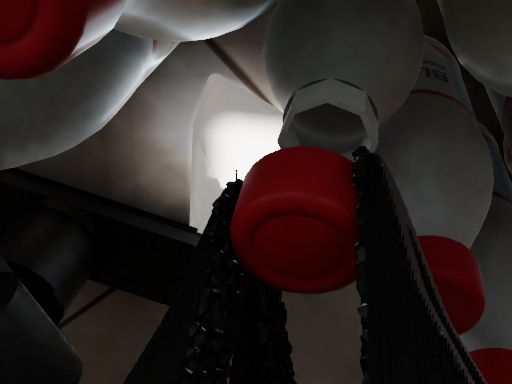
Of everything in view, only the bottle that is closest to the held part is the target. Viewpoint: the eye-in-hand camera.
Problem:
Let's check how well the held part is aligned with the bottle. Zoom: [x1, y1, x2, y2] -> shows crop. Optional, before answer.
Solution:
[180, 60, 420, 300]
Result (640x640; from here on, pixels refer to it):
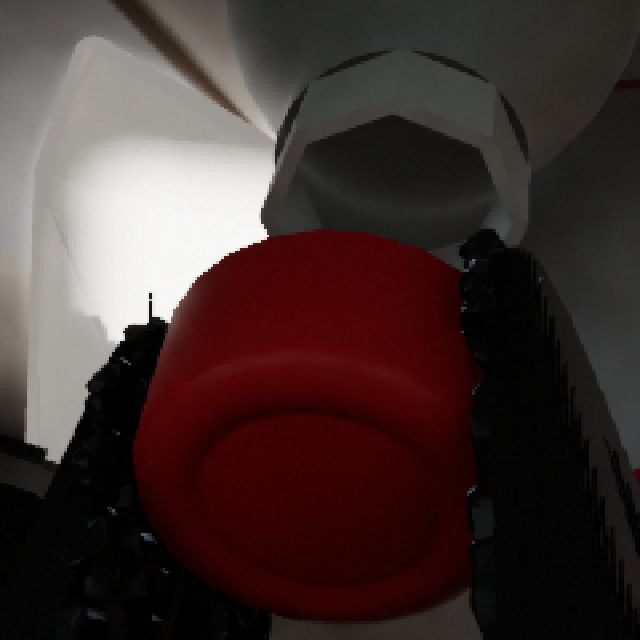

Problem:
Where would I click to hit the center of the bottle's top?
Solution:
(391, 221)

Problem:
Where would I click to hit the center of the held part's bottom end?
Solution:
(341, 379)

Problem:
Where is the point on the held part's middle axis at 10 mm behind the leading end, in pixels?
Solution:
(325, 466)

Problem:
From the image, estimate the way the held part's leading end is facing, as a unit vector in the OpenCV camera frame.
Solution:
[0.20, -0.63, 0.75]

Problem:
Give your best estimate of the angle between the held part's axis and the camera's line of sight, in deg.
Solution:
41°

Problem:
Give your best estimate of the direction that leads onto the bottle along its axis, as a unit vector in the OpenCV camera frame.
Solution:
[0.19, -0.56, 0.80]

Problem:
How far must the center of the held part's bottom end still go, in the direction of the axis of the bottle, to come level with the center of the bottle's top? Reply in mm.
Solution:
19.7 mm

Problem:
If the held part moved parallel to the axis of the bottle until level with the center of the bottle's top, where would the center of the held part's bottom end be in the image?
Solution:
(364, 256)

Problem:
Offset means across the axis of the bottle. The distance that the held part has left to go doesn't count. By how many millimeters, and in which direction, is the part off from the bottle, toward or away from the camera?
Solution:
4.1 mm away from the camera

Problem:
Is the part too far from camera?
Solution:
Yes

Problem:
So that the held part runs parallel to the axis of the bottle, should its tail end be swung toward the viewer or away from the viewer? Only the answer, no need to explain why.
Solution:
Toward
